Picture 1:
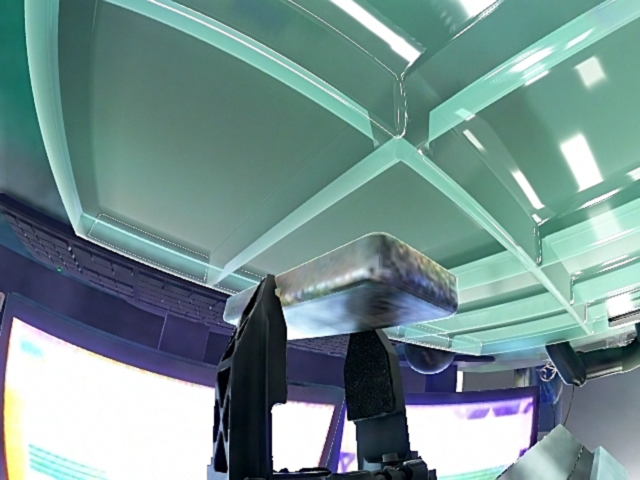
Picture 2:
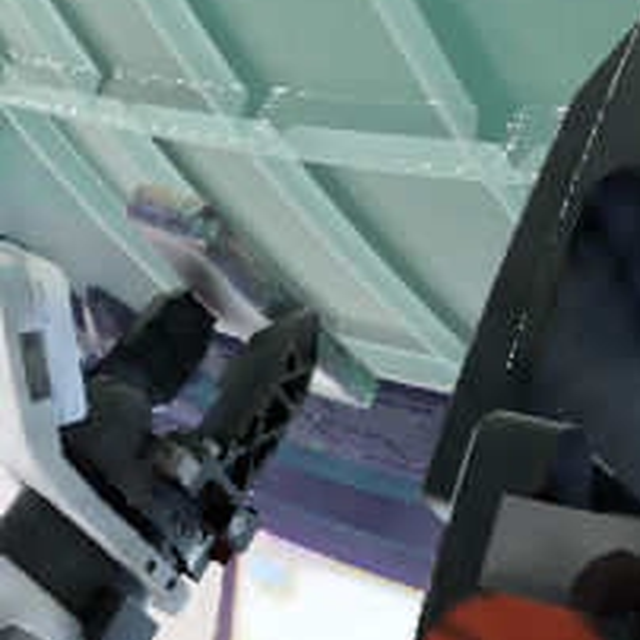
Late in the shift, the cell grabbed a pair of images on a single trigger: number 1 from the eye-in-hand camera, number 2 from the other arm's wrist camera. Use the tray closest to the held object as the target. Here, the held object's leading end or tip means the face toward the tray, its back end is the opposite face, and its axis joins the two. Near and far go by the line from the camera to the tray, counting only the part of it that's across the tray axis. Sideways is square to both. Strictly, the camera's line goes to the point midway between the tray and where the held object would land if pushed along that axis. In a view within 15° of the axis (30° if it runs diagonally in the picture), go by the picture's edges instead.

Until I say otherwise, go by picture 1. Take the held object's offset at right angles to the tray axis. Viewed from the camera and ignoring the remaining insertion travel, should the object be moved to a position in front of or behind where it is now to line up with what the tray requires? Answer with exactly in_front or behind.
behind
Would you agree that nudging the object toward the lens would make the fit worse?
Yes
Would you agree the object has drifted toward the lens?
Yes
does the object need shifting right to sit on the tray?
yes
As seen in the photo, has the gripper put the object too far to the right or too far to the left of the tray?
It has put it too far to the left.
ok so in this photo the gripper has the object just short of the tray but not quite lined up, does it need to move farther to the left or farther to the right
farther to the right
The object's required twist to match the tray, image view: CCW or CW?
CCW
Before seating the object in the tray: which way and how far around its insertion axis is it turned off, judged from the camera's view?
clockwise 2°
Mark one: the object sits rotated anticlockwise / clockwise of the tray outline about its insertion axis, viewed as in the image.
clockwise
